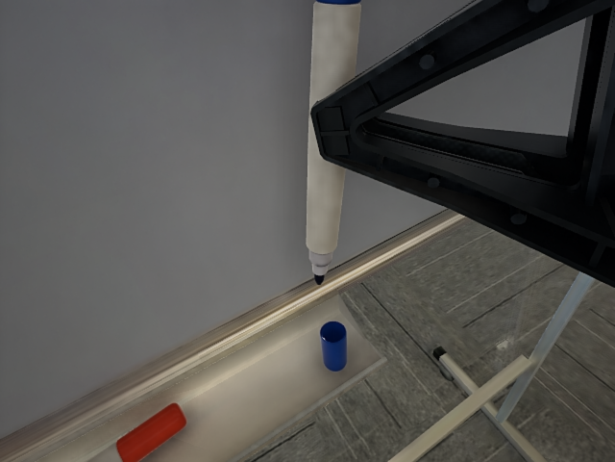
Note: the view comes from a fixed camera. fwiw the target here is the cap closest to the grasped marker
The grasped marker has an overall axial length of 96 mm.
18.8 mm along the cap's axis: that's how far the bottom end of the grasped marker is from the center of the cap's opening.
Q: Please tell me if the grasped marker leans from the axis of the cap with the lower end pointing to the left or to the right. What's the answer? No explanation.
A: left
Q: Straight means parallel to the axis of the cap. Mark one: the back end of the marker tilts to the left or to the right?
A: right
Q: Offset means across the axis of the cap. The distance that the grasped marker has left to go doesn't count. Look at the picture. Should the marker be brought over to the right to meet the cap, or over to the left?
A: right
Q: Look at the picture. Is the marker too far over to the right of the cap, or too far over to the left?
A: left
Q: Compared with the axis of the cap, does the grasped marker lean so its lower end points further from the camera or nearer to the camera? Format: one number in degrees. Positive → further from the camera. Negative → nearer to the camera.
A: -2
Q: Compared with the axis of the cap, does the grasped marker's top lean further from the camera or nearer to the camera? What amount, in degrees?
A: further, 2 deg
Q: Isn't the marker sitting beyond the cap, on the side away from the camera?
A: Yes
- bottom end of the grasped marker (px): [318, 284]
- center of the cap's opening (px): [333, 331]
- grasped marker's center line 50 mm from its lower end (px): [326, 167]
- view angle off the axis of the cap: 33 deg
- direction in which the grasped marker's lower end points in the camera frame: [-0.03, 0.78, 0.63]
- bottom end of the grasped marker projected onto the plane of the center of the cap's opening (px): [321, 313]
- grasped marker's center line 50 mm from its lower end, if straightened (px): [309, 171]
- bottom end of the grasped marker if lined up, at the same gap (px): [331, 302]
